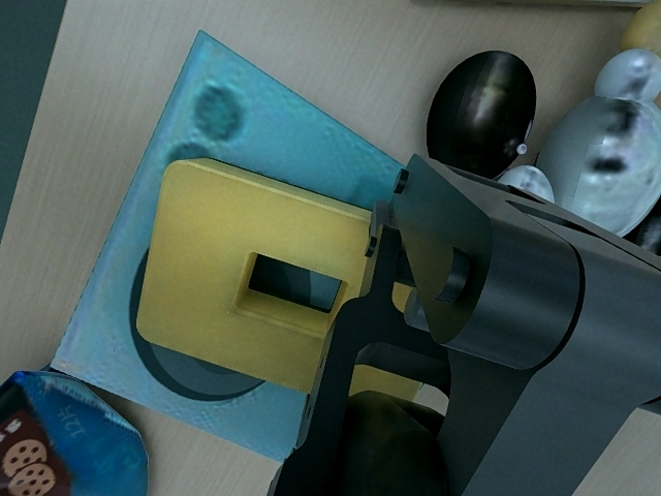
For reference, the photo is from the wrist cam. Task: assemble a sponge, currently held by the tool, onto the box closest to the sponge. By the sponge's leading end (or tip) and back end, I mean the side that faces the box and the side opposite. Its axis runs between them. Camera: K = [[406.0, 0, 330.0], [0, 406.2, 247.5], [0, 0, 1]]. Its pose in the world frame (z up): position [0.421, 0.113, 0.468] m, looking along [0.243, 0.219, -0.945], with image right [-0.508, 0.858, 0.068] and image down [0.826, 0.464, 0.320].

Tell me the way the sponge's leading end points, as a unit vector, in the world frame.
[-0.01, 0.11, -0.99]
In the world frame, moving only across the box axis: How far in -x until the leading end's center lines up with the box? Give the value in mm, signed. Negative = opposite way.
-18.7
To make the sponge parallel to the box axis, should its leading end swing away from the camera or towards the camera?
Towards
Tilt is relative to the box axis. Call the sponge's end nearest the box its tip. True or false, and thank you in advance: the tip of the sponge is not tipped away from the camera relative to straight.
False
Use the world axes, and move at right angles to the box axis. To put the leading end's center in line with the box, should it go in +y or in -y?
+y
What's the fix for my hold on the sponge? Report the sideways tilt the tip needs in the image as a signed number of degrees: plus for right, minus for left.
-6°
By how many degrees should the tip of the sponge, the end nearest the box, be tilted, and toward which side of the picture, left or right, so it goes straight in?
6° to the left
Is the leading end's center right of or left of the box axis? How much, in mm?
6.1 mm right
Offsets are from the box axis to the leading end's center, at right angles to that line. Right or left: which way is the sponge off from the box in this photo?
It's off to the right.
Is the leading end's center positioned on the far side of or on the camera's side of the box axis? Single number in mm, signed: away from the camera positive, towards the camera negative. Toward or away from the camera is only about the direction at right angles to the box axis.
-17.9
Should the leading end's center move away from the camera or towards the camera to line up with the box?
Away
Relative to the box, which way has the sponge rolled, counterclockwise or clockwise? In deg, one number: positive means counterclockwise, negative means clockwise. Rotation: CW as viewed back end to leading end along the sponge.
12
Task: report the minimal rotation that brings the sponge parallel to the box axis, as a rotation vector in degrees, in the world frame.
[-7, 0, 0]
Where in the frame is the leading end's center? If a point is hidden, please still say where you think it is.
(302, 276)
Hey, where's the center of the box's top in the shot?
(286, 306)
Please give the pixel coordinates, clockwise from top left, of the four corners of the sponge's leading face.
(197, 150), (457, 237), (393, 385), (159, 312)
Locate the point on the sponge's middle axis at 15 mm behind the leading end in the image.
(298, 290)
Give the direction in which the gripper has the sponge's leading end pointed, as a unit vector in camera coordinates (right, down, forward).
[0.03, -0.27, 0.96]
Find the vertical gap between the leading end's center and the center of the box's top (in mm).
9.3
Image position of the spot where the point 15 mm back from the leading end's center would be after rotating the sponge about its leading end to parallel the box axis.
(302, 292)
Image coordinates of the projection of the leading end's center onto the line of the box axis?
(285, 317)
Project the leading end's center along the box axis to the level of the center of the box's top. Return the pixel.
(302, 267)
